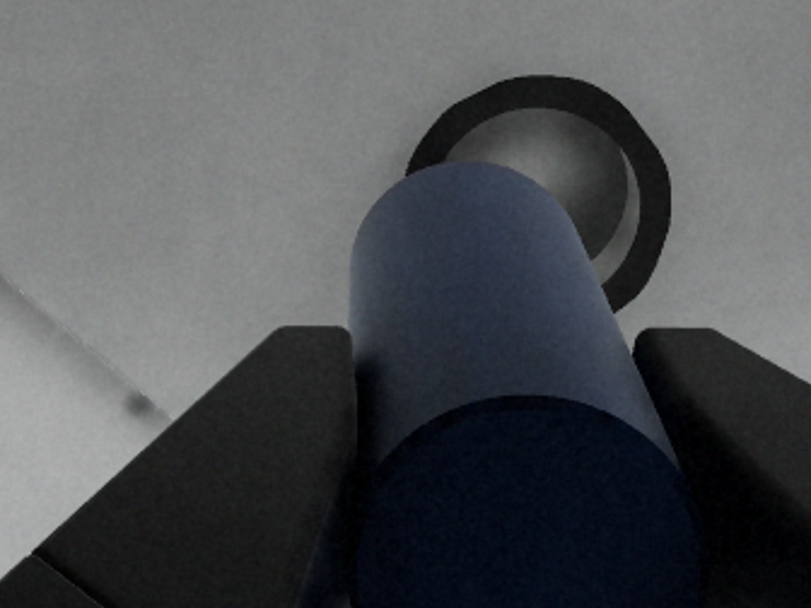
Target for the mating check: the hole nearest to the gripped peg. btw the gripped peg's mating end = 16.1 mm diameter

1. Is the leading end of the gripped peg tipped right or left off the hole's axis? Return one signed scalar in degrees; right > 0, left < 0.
1

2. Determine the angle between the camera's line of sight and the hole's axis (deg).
15°

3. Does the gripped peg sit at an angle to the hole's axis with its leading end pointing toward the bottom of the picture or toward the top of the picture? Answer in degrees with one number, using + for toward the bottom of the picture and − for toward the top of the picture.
1

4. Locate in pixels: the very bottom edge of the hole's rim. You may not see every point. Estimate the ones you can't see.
[532, 312]

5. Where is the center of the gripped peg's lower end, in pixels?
[466, 273]

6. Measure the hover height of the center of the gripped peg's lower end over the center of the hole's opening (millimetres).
27.2 mm

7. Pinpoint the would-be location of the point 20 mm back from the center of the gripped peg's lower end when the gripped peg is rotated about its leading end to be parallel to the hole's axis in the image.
[488, 367]

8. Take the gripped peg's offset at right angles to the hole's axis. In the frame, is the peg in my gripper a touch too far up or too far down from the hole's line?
up

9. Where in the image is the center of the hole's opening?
[535, 210]

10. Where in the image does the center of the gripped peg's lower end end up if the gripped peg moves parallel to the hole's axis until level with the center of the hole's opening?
[444, 183]

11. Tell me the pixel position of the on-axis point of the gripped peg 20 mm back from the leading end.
[484, 362]

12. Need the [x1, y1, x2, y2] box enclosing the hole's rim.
[430, 107, 641, 312]

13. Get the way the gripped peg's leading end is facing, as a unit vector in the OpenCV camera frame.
[0.08, -0.16, 0.98]

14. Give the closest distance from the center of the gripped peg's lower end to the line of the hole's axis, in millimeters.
7.7 mm
